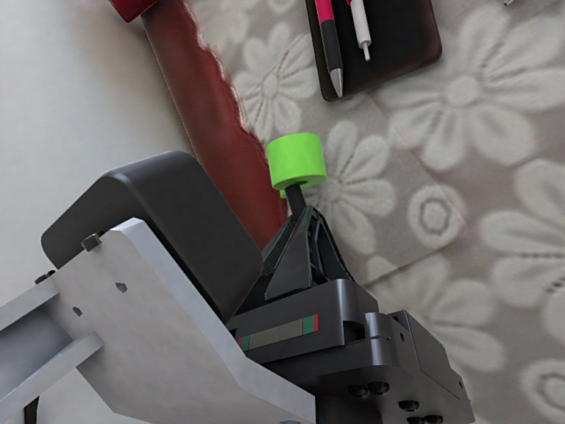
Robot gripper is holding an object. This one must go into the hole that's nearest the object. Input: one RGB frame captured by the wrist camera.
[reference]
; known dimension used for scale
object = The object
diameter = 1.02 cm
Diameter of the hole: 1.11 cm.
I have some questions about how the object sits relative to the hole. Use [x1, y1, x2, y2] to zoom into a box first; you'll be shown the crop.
[230, 140, 330, 240]
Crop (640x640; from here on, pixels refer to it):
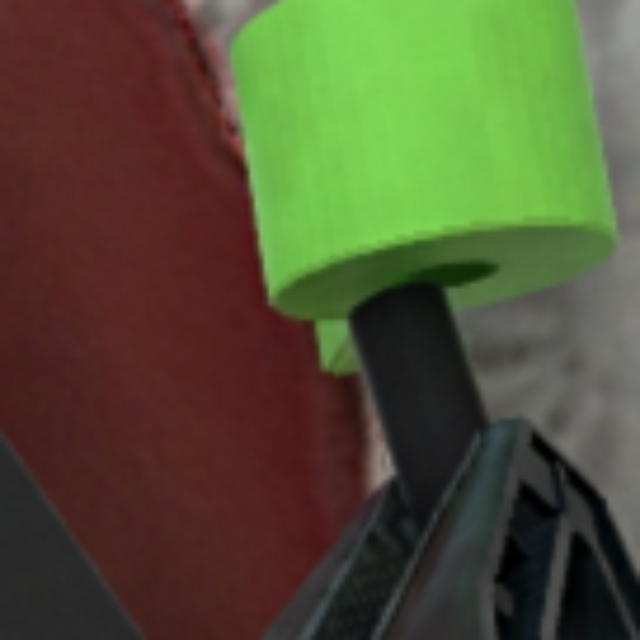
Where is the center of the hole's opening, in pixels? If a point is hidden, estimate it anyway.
[444, 277]
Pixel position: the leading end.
[396, 308]
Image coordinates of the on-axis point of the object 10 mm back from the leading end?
[426, 399]
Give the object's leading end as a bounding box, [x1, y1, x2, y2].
[345, 281, 446, 334]
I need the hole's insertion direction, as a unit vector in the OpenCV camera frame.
[-0.16, -0.98, 0.13]
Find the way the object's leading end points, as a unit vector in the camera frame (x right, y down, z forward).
[-0.28, -0.89, 0.35]
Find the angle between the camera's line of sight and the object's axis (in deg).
65.6
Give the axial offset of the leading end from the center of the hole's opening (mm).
3
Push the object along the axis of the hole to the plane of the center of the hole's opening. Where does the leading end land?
[391, 280]
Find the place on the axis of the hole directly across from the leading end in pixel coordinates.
[448, 304]
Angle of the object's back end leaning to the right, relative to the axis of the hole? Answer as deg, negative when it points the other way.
8.3
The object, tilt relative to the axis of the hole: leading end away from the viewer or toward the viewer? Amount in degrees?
12.7° away
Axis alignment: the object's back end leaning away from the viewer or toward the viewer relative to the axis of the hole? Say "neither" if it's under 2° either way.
Toward
